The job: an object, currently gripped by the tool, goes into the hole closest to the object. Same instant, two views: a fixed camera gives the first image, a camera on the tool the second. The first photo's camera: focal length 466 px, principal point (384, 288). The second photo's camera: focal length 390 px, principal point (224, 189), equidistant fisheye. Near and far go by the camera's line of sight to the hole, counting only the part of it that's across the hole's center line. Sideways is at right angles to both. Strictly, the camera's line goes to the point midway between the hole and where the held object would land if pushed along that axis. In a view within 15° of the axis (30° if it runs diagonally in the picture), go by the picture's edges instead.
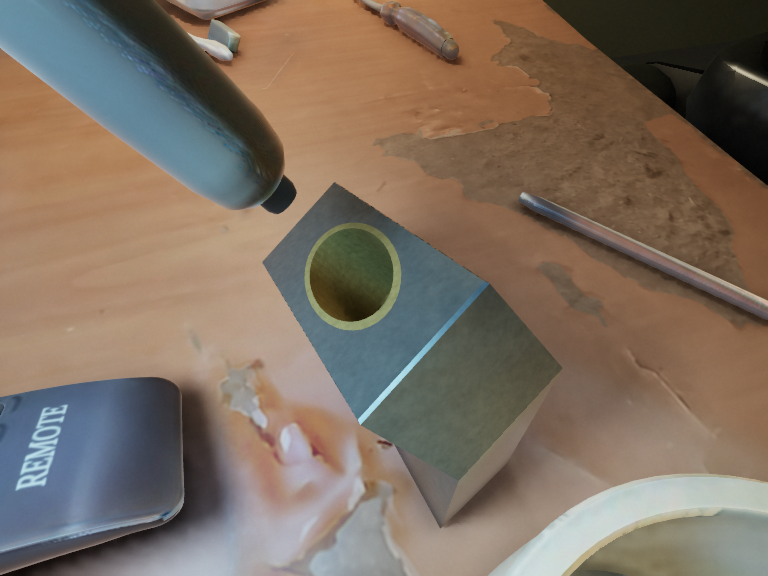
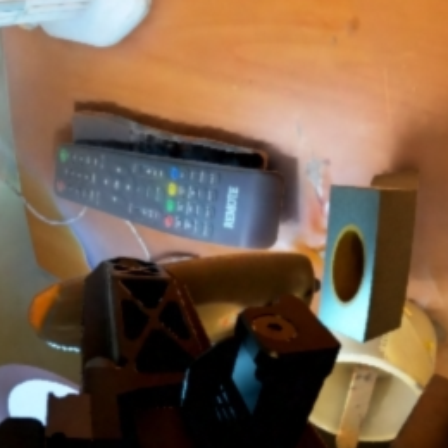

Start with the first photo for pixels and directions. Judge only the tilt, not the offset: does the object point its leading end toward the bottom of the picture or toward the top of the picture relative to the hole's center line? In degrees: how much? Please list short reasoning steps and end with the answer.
Leading end at (285, 201)
30 mm back along its center line: (148, 81)
If it were straight, that would be at (149, 80)
The difference has a component of 0.6 px toward the bottom of the picture
At about 6.24 px/mm, that's 0.6 / 6.24 = 0.1 mm
Its back end leans asin(0.1 / 30) = 0° that way
=> 0 deg
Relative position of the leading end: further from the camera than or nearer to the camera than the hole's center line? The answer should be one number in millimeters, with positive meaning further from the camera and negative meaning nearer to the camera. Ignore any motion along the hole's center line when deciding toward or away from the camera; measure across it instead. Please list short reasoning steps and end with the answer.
The first photo: leading end at (285, 201), hole at (347, 270)
The second photo: leading end at (316, 284), hole at (347, 267)
Let g be the gap along the axis, d the offset away from the first photo's camera, and s the offset downward in the first photo
s ≈ -2.4 mm
In the first photo it looks 18.2 mm out along the axis: 0.85 g + 0.53 d + 0.01 s = 18.2
In the second photo it looks 5.7 mm across the axis (down is positive): -0.95 d - 0.31 s = 5.7
Solving: g = 24.7 mm, d = -5.2 mm
=> -5.2
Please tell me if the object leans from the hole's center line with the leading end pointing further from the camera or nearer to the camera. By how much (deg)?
0 deg
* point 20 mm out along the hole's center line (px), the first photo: (286, 218)
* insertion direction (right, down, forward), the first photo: [0.60, 0.53, 0.60]
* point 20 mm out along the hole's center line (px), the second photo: (320, 271)
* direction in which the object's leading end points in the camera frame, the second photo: [0.86, 0.02, 0.51]
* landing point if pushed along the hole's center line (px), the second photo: (350, 277)
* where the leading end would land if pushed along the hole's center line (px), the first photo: (363, 270)
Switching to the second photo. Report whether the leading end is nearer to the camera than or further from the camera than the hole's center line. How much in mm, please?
nearer, 0.6 mm
